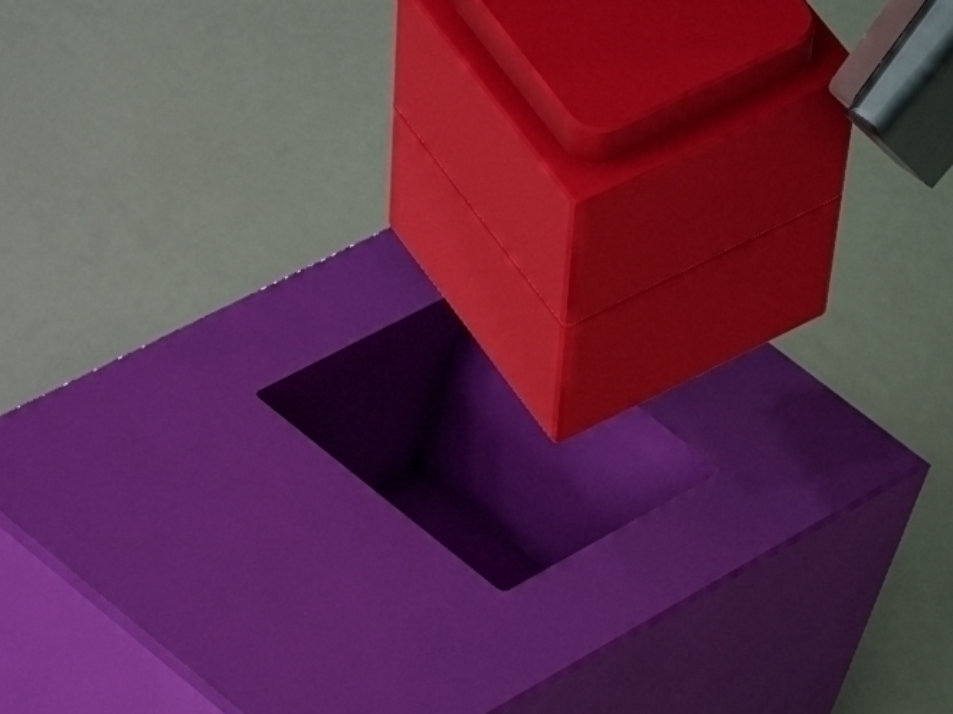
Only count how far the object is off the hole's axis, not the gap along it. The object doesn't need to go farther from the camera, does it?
Yes, it does.

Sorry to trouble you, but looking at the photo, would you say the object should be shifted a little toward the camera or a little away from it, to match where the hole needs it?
away

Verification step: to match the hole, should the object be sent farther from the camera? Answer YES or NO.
YES

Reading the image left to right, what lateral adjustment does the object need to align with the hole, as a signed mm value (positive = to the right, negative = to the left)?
-6 mm

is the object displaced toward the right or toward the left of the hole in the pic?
toward the right

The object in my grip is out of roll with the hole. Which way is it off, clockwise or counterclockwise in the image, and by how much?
Clockwise, by 14°.

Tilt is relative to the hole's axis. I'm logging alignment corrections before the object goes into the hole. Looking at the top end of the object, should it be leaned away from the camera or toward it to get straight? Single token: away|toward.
away

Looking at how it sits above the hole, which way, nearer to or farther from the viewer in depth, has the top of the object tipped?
Toward the viewer

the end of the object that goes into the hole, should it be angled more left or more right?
left

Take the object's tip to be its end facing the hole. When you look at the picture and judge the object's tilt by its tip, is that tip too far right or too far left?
The tip is too far right.
